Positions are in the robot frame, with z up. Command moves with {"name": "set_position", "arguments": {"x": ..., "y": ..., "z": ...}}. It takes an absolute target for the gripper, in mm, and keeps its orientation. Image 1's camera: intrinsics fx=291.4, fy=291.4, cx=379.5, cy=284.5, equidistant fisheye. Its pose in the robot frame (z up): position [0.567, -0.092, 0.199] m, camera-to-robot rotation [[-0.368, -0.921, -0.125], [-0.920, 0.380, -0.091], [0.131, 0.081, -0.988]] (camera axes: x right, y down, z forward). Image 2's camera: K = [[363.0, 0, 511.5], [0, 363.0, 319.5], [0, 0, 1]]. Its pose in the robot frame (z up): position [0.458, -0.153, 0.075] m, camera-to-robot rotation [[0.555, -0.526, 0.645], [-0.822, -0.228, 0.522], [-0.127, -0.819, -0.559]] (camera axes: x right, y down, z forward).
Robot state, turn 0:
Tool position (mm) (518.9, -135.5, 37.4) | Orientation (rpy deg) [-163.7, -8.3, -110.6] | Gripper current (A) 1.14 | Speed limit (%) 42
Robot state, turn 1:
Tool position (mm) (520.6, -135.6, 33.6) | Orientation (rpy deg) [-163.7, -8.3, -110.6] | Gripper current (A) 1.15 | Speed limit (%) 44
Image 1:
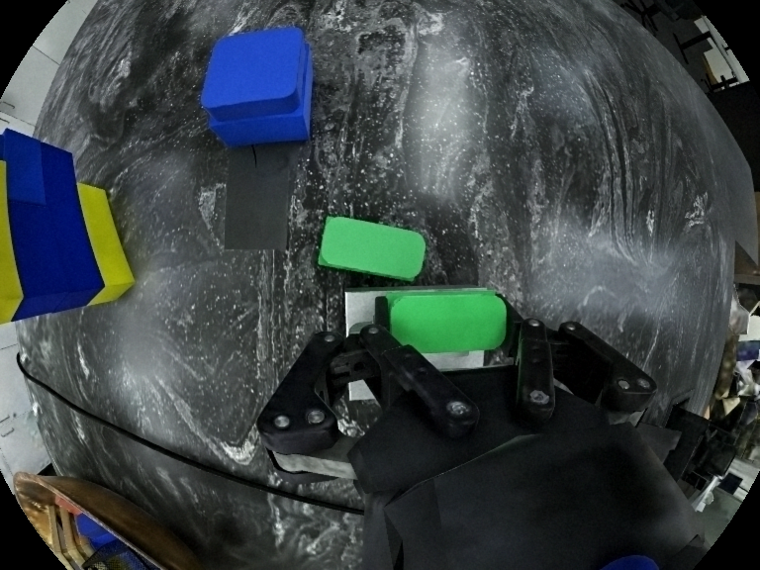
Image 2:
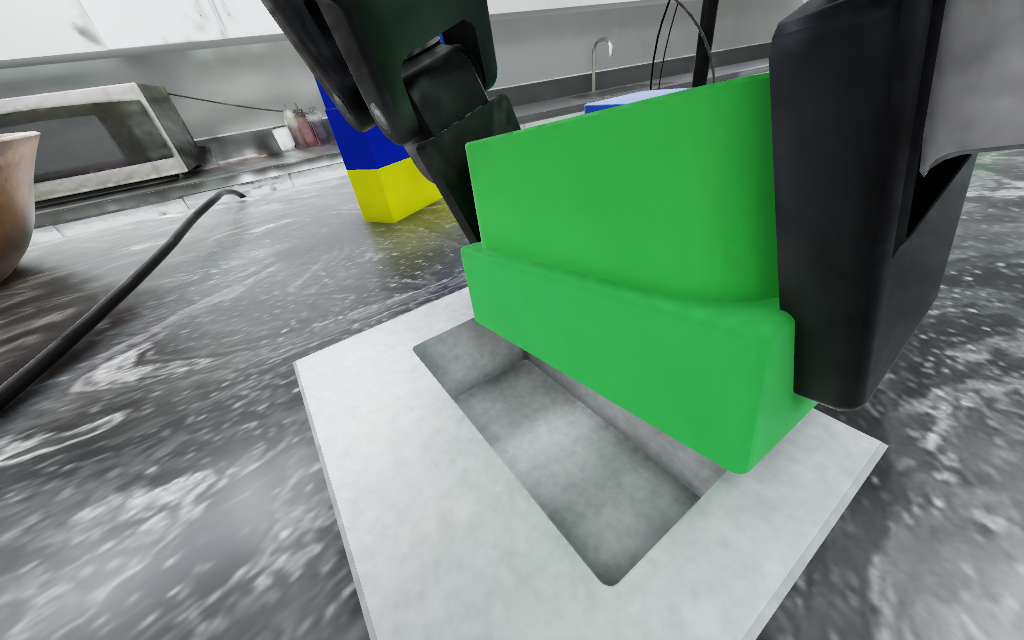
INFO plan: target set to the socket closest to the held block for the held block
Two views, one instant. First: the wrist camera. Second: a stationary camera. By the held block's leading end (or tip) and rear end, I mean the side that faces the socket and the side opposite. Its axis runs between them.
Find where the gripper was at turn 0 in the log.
(518.9, -135.5, 37.4)
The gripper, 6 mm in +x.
{"name": "set_position", "arguments": {"x": 526.6, "y": -135.6, "z": 33.6}}
